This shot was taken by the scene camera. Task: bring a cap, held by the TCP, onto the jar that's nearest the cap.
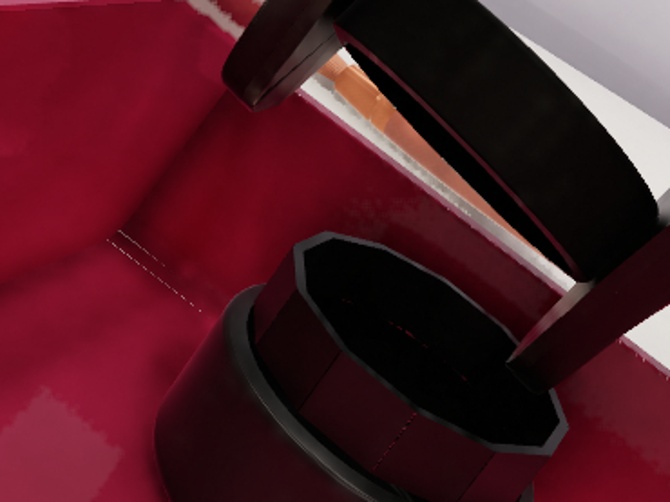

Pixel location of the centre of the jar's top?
(433, 337)
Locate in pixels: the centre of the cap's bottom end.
(457, 159)
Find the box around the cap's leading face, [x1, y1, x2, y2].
[328, 24, 588, 291]
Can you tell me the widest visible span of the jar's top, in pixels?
330
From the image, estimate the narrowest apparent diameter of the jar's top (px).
122
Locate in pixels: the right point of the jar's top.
(567, 436)
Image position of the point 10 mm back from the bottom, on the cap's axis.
(512, 104)
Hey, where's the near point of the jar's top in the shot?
(396, 398)
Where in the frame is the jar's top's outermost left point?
(299, 239)
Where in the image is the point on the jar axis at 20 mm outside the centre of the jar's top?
(525, 212)
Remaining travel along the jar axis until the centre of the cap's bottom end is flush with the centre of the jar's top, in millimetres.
18.2 mm
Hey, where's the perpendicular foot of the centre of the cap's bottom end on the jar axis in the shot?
(516, 223)
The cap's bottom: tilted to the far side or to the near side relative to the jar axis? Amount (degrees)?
19° to the near side
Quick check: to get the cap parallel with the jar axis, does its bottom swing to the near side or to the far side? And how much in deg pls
19° to the far side
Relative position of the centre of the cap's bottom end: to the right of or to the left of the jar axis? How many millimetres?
10.8 mm left
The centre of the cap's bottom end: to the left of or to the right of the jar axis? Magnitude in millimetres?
10.8 mm left
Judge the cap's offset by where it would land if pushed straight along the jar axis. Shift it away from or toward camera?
Toward
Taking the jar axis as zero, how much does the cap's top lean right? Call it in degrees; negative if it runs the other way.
9
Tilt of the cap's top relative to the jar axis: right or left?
Right
